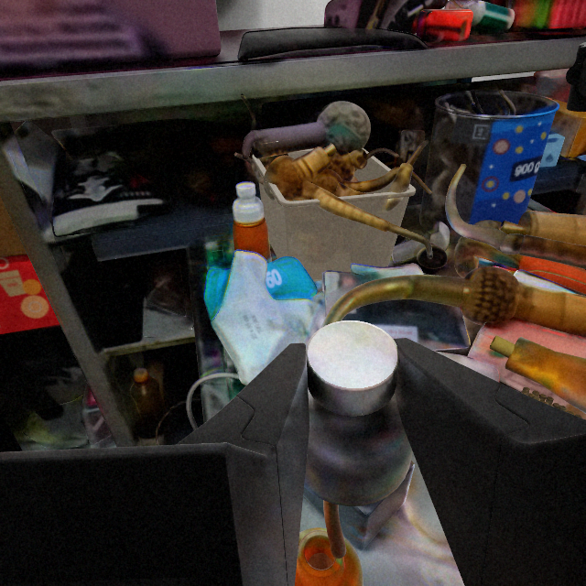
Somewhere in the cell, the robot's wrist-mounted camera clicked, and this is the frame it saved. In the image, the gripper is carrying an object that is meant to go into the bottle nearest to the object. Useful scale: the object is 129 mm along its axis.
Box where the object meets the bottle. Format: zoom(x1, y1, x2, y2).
zoom(280, 476, 390, 586)
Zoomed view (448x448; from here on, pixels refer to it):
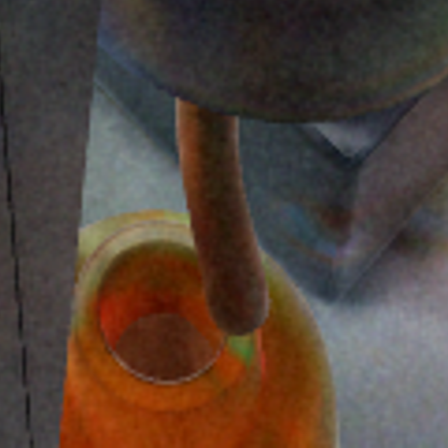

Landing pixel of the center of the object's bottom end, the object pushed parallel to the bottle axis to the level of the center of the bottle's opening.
(234,358)

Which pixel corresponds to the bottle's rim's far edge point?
(165,242)

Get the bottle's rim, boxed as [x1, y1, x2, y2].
[99, 243, 228, 380]

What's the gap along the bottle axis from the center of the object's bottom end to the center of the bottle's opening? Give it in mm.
13 mm

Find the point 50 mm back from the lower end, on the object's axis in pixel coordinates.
(245,89)

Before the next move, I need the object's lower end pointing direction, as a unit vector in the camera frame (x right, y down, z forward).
[0.05, 0.76, 0.64]

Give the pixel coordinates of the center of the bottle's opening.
(163,309)

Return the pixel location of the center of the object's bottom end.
(237,303)

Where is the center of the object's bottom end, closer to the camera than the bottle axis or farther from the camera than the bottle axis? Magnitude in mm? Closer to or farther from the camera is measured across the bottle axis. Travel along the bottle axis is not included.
Closer, 4 mm

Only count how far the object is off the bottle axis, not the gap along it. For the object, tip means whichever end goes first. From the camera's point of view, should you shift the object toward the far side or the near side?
The far side

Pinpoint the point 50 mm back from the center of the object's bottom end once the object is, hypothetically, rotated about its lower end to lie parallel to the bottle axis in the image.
(249,46)

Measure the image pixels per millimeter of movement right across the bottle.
8.8

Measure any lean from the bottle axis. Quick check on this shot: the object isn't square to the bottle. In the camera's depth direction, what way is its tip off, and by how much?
Away from the camera, 5°

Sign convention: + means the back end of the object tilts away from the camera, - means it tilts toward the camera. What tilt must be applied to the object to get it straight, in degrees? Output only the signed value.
+5
